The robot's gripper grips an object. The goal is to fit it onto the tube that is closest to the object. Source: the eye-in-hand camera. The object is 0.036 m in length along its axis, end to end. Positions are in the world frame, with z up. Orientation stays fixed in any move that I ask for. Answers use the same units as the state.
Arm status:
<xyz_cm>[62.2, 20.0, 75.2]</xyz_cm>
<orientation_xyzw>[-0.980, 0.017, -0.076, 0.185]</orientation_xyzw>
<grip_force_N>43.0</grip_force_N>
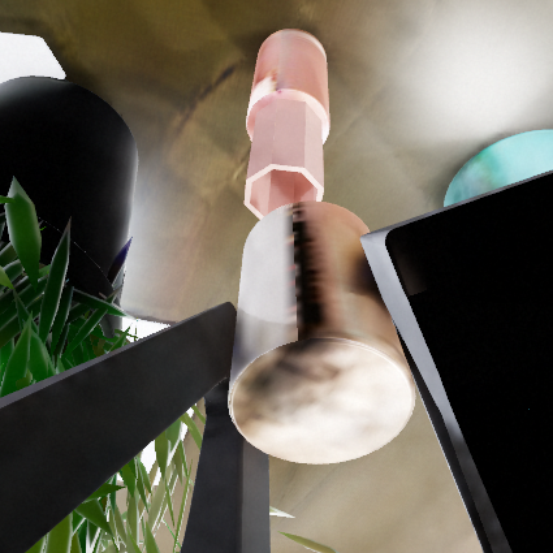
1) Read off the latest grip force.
43.0 N
